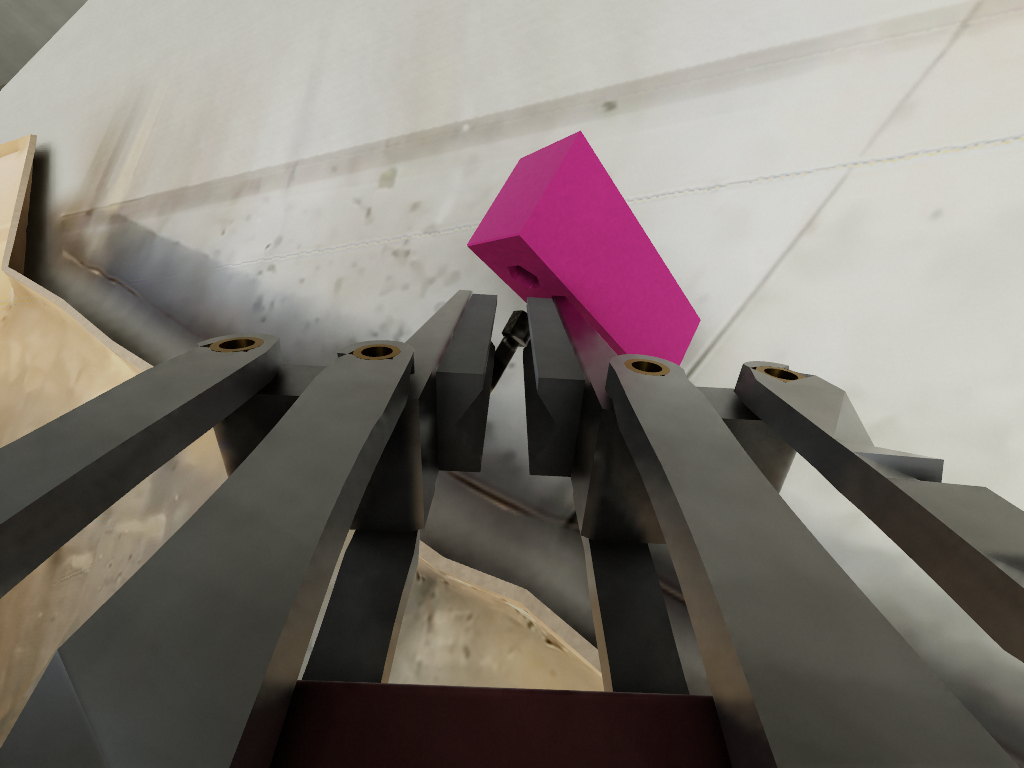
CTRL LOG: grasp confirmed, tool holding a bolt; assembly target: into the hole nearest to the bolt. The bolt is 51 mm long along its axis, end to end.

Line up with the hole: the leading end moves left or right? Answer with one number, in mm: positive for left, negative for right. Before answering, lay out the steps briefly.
Leading end at x=526, y=317, hole at x=524, y=277
Gap along the axis ≈ 12.2 mm
Pushed straight in, it lands at x=543, y=286
Its miss has a component of 21.4 px right
Scale that way ≈ 3.09 px/mm
Offset = 21.4 / 3.09 = 6.9 mm
=> 6.9
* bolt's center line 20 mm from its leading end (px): x=496, y=371
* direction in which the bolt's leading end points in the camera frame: [0.46, -0.86, 0.23]
